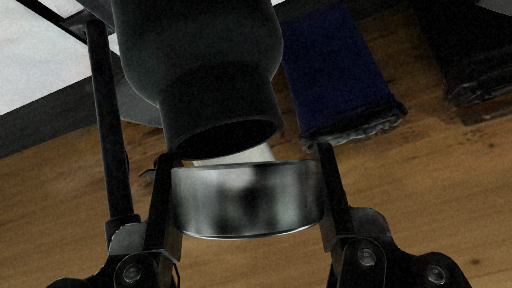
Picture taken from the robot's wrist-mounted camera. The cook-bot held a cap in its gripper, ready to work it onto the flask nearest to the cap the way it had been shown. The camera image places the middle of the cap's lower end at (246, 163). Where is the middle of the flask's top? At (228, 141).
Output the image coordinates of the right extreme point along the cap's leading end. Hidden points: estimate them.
(317, 158)
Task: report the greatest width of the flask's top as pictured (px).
120
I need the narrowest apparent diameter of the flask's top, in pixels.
35
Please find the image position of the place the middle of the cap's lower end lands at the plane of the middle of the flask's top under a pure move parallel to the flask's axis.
(238, 135)
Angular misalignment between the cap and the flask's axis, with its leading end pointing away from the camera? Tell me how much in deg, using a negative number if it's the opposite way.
-13
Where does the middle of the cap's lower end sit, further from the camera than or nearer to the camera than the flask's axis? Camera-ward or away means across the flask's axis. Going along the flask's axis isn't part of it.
Nearer
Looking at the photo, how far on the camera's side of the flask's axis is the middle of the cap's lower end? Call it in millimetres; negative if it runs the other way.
+4.2
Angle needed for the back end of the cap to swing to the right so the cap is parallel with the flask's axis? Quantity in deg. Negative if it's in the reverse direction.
+12
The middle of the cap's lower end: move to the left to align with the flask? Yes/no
Yes
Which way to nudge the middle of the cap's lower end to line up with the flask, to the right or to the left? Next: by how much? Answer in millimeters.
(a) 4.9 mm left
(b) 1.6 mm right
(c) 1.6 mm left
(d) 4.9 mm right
a
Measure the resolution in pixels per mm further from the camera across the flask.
0.7
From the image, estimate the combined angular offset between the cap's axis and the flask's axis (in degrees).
17
